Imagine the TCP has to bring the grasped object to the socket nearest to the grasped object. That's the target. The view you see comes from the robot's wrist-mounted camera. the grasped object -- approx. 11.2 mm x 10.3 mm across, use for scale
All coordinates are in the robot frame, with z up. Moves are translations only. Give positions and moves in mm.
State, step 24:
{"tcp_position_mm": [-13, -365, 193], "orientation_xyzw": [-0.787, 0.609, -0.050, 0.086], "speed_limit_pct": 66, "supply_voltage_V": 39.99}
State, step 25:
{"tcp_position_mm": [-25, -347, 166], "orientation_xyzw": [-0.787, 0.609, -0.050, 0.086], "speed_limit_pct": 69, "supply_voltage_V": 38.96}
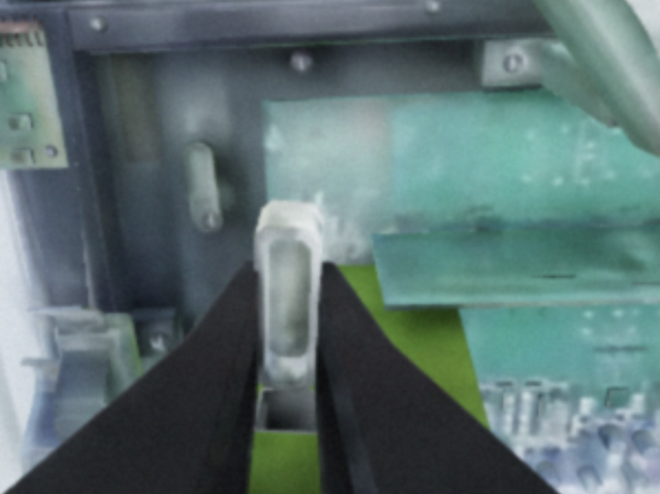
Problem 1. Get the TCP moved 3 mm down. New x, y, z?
[-25, -347, 163]

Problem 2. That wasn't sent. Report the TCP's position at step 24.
[-13, -365, 193]
